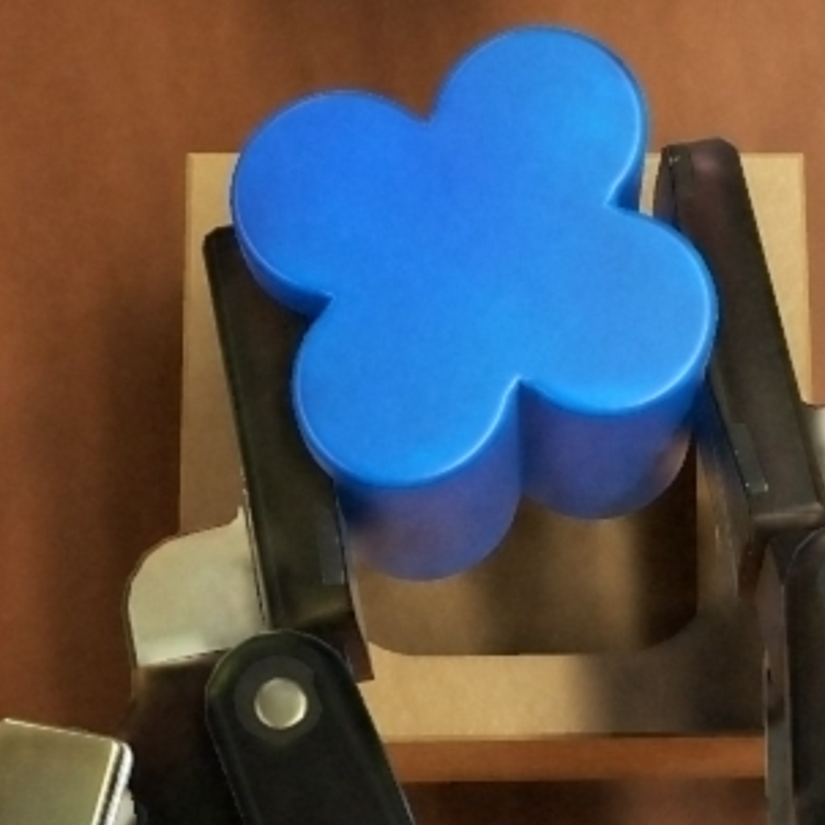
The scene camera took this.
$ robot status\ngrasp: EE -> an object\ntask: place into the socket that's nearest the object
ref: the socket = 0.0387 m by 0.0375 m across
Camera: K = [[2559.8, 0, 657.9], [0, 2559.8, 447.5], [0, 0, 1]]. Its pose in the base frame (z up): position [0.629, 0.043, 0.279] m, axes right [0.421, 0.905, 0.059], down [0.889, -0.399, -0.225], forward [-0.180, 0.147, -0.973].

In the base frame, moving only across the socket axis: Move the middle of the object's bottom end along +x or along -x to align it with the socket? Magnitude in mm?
+x, 8.6 mm

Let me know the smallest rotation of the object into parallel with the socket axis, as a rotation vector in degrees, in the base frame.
[0, 1, 0]

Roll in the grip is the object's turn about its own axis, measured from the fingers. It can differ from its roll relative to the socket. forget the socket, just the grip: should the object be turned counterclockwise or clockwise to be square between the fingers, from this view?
clockwise

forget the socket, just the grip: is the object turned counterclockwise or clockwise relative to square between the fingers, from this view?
counterclockwise

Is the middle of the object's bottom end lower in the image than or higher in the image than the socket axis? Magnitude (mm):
Higher, 7.6 mm

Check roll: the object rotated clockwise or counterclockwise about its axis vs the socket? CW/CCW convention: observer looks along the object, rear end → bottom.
Counterclockwise

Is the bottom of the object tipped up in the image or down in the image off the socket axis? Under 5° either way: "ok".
ok
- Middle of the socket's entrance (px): [520, 466]
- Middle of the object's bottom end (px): [481, 380]
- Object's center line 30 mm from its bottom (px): [476, 287]
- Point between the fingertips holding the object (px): [471, 221]

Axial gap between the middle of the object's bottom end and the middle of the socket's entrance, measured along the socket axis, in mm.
Can't tell exactly from nearly end-on: roughly 0 to 13 mm. A side view would settle it.
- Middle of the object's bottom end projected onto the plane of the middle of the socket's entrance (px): [482, 391]
